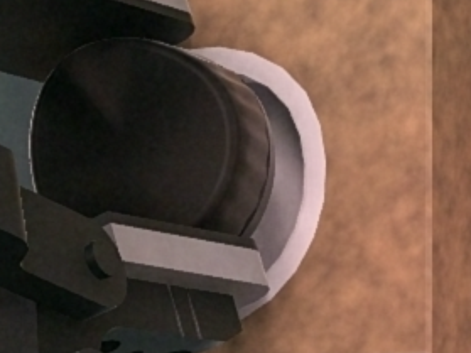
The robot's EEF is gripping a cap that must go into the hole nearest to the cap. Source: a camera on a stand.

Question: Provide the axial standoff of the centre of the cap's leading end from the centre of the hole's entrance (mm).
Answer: 6.1 mm
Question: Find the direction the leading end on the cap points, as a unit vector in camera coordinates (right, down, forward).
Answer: [0.25, 0.18, 0.95]
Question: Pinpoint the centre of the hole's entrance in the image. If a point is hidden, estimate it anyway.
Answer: (197, 185)
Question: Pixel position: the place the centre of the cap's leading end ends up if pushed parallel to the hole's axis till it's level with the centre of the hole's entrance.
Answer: (189, 176)
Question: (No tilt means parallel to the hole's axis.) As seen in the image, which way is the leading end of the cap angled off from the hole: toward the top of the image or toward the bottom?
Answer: bottom
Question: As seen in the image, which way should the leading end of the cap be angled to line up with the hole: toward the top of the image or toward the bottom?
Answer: top
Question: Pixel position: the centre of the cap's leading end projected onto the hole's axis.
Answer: (175, 179)
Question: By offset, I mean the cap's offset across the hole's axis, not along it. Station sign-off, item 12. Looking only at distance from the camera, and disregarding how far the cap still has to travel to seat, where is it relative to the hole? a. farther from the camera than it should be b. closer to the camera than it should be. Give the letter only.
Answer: a
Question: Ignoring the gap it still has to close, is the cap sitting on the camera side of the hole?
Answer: No
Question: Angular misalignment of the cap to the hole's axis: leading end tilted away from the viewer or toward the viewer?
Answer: Away
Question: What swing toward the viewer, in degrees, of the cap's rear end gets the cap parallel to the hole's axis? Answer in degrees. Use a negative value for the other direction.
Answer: -9
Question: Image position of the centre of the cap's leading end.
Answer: (167, 170)
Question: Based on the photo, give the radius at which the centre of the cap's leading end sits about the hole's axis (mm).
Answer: 1.9 mm
